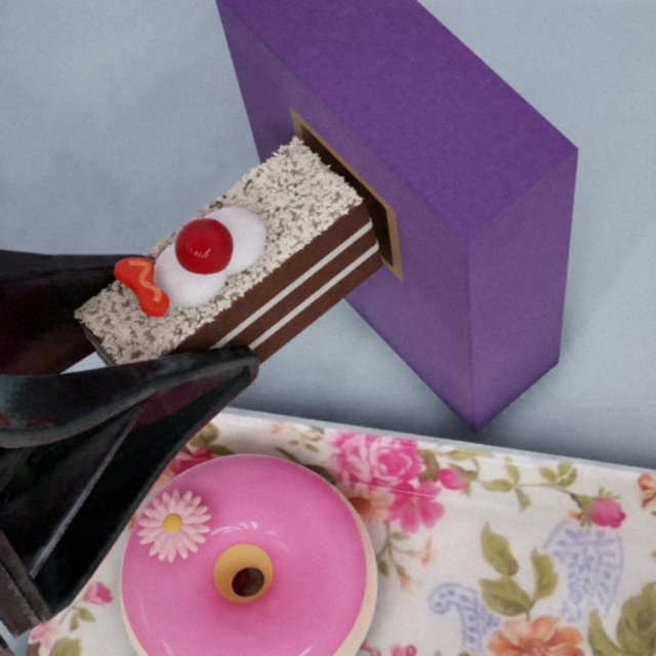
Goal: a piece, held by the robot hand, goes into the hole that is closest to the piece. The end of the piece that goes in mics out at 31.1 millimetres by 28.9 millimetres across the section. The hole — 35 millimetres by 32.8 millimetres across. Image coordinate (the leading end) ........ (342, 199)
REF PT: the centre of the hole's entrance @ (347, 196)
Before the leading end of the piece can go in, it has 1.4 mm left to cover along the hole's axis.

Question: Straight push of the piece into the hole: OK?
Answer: No. Roll the piece 9.9 degrees clockwise, as seen from its back end. Then push it straight in.
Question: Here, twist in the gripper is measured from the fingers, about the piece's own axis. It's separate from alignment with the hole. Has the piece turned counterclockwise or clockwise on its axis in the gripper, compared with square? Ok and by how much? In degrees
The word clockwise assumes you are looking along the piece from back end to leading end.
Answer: counterclockwise, 6.2 degrees
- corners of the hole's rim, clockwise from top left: (299, 121), (385, 207), (394, 268), (314, 187)
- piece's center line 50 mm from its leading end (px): (188, 318)
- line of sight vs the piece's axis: 75.1 degrees
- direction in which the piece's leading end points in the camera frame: [0.77, -0.61, 0.20]
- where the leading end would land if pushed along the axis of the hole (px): (346, 195)
